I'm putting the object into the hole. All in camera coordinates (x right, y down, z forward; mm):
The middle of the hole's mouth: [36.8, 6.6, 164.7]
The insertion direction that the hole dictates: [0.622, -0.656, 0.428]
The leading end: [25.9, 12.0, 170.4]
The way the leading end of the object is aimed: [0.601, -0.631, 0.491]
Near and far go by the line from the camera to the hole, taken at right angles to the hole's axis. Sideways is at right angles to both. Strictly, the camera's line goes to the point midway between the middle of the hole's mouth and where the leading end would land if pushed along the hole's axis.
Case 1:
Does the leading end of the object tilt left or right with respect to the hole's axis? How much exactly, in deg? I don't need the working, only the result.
1° left

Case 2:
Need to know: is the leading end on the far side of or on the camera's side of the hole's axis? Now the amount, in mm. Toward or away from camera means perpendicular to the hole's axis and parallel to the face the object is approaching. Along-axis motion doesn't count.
9 mm to the far side

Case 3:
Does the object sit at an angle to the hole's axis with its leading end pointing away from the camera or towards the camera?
away

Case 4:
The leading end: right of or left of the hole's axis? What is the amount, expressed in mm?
6 mm left
